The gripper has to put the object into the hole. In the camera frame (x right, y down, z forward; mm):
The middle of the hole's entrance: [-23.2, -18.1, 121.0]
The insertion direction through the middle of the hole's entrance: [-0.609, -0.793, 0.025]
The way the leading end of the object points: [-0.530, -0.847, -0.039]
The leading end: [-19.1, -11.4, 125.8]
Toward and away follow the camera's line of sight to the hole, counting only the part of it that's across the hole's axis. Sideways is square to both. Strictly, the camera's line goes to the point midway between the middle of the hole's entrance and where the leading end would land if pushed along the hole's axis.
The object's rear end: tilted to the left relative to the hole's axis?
Yes
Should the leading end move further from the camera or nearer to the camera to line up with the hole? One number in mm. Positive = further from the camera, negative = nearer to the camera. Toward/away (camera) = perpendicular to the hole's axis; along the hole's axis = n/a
-5.0
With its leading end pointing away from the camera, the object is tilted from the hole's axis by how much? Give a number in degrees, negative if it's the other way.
-4
